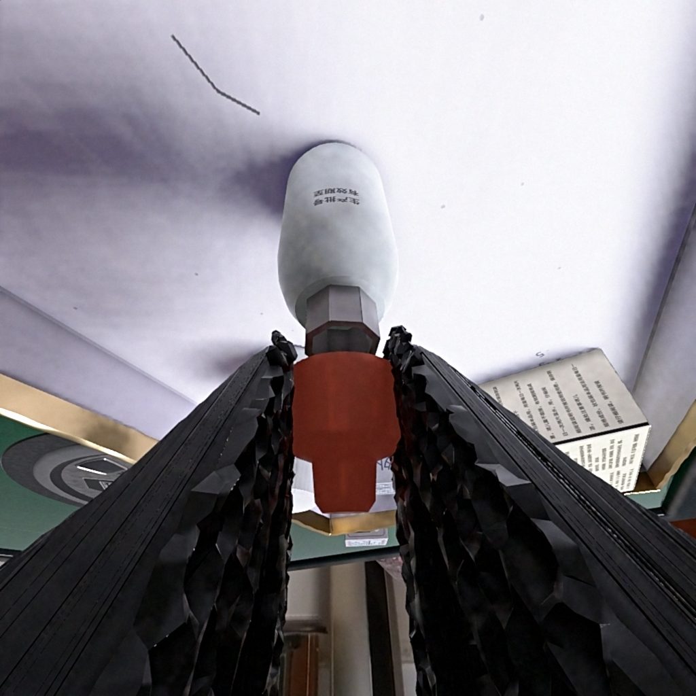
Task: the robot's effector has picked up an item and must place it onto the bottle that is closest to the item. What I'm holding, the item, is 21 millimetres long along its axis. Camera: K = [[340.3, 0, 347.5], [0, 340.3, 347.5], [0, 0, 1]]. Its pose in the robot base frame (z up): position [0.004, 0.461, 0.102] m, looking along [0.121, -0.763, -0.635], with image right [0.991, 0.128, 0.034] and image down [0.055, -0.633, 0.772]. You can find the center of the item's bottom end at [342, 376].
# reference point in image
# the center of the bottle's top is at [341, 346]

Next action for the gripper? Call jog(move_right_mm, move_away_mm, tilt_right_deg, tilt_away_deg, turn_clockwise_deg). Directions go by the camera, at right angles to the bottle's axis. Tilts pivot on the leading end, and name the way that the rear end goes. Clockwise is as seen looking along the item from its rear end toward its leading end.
jog(0.0, -0.2, 1, -11, 0)
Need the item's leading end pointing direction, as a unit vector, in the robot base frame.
[-0.02, 0.20, -0.98]
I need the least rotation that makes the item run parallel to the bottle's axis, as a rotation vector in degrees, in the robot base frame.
[-11, -1, 0]
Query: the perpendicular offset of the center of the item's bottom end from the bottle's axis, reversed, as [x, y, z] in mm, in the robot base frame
[-0.1, 0.2, 0.0]
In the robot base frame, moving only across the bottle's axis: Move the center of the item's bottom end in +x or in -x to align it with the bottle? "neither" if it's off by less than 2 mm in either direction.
neither
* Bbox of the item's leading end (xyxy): [286, 350, 398, 395]
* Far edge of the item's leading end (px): [343, 395]
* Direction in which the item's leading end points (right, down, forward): [-0.03, -0.88, 0.47]
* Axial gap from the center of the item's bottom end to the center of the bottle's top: 0.65 cm
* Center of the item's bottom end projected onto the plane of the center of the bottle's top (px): [341, 347]
